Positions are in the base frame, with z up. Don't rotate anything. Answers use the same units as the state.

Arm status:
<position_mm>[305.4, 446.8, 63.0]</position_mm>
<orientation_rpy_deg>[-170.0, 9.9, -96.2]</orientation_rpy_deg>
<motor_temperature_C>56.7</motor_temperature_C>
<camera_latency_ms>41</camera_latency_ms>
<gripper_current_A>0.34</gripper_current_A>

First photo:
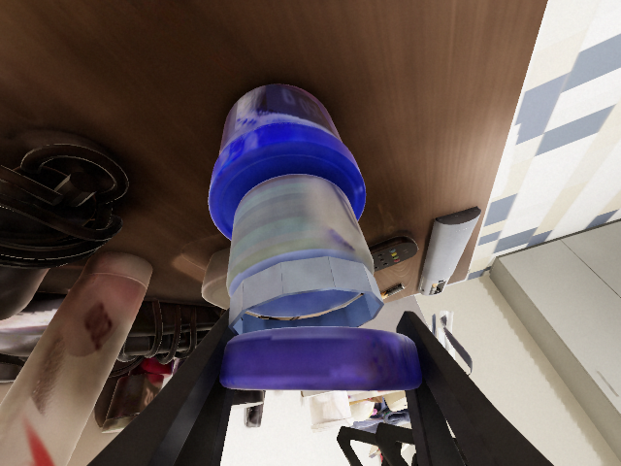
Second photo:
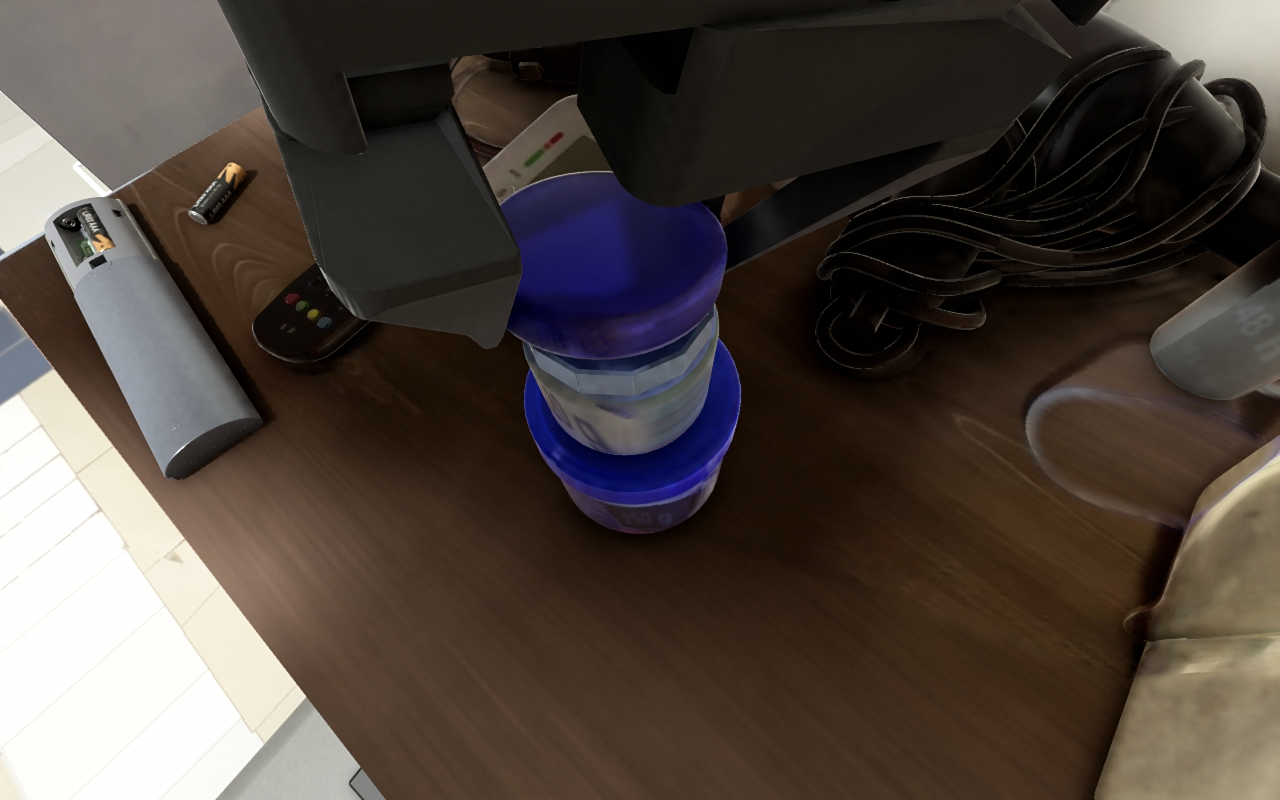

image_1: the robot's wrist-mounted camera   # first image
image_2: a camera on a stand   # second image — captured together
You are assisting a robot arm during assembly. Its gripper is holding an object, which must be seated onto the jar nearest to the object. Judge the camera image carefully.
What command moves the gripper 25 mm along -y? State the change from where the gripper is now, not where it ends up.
[0.0, -25.0, 0.0]
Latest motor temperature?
56.7 C
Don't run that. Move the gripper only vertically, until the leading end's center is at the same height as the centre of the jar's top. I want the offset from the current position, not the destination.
[0.0, 0.0, -6.4]
